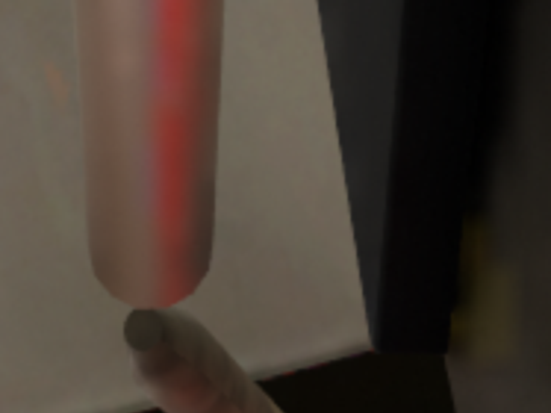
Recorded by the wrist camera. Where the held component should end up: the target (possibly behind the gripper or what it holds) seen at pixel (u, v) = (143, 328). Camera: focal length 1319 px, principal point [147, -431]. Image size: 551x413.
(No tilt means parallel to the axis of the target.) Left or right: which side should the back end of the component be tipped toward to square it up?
Left
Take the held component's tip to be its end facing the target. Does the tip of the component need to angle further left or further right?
Further right
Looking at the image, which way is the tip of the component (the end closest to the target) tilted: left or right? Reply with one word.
left
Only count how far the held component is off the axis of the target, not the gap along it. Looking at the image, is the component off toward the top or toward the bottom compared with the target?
It's off toward the top of the image.
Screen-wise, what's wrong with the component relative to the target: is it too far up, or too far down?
It's too far up on the screen.
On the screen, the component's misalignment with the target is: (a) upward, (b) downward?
(a) upward
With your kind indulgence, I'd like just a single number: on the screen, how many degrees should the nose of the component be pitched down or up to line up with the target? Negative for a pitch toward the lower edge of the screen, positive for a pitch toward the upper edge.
+12°
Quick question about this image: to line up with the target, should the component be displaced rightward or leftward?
It should be displaced leftward.
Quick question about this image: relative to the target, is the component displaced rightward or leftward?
It's displaced rightward.
